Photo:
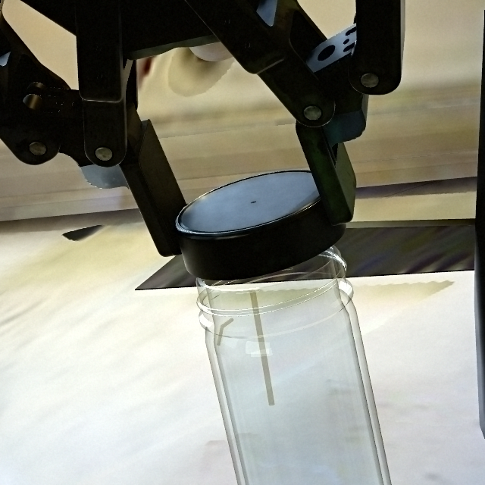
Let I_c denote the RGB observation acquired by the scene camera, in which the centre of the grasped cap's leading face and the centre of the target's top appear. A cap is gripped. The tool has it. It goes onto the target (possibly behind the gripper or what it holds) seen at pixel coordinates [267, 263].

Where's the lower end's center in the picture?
(265, 244)
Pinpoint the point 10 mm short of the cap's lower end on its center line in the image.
(257, 214)
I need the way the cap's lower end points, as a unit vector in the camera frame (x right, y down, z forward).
[0.26, 0.91, 0.33]
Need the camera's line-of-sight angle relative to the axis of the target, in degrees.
71.9 deg
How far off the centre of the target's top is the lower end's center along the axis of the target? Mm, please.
5.8 mm
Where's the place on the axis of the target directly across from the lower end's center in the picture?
(263, 245)
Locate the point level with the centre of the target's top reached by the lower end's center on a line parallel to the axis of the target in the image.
(269, 263)
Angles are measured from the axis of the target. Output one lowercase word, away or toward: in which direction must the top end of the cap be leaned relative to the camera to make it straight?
away
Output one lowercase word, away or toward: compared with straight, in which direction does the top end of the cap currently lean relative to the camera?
toward
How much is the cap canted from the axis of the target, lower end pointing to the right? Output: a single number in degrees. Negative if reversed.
4.0
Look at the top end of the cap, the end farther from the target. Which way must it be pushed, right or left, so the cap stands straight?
Right
